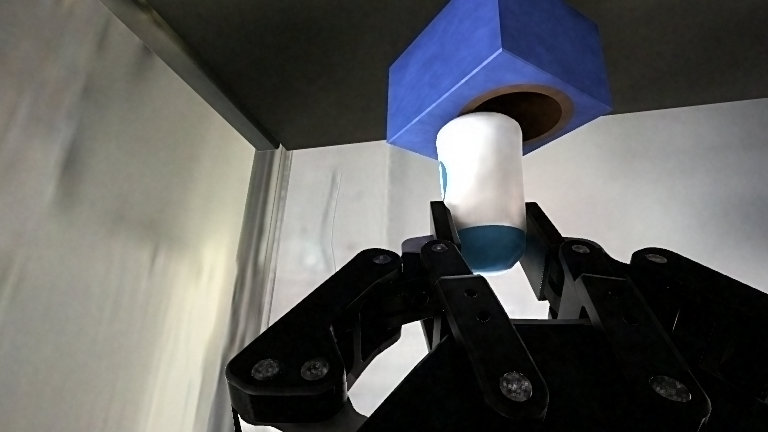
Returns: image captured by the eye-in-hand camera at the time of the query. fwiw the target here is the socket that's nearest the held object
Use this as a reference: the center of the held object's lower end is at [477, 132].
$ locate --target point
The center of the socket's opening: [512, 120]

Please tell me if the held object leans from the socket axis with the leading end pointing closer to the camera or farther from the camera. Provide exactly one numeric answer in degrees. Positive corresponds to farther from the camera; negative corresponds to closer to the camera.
-1
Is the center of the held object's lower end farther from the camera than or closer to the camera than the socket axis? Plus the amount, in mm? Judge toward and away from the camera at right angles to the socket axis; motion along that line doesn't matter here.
Farther, 3 mm
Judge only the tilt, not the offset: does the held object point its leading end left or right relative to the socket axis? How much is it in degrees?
Left, 1°
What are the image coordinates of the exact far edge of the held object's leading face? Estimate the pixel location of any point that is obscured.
[480, 151]
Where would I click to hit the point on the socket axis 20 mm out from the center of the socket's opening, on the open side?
[516, 164]
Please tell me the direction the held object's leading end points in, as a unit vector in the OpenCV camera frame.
[0.01, -0.94, 0.35]
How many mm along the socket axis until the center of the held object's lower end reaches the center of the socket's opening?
2 mm
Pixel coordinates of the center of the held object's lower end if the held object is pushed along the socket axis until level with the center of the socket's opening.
[477, 128]
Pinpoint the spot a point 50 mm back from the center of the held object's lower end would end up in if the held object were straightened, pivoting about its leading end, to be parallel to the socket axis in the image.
[483, 247]
